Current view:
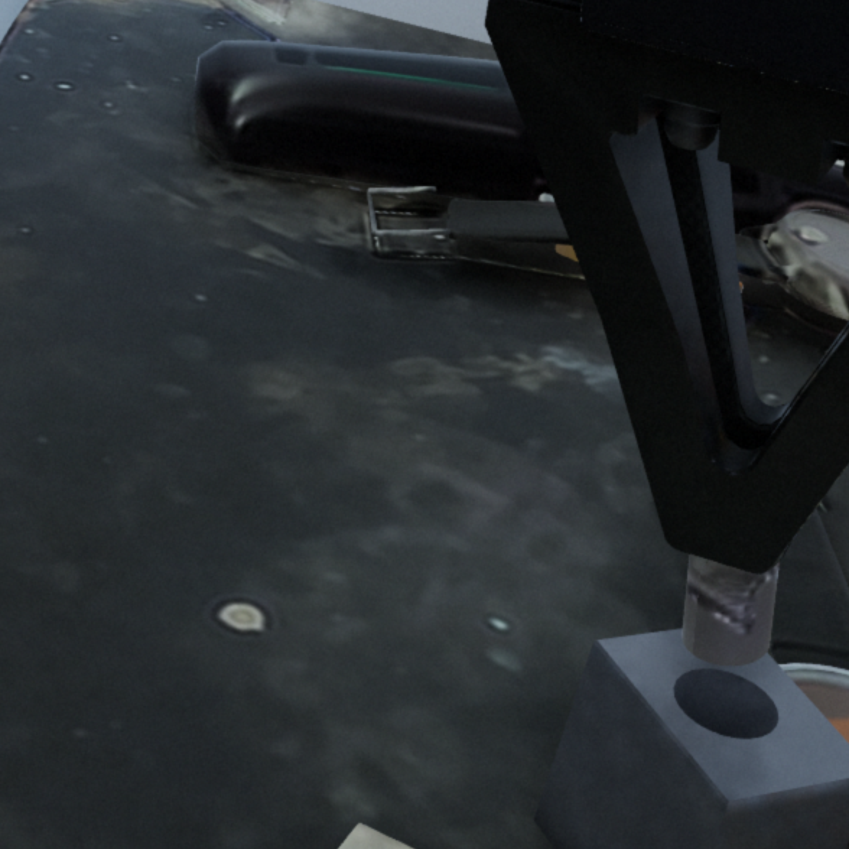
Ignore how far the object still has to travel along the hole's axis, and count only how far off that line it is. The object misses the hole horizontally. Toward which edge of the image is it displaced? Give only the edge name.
left

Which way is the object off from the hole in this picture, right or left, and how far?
Left, 2.9 mm

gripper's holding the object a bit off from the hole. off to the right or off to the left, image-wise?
to the left

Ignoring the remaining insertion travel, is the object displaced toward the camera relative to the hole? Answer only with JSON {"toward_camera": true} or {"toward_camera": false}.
{"toward_camera": false}

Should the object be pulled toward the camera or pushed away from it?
pulled

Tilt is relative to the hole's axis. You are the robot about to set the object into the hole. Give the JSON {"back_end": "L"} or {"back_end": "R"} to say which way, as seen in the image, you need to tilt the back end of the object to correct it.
{"back_end": "R"}

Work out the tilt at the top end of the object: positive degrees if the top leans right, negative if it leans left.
-12°
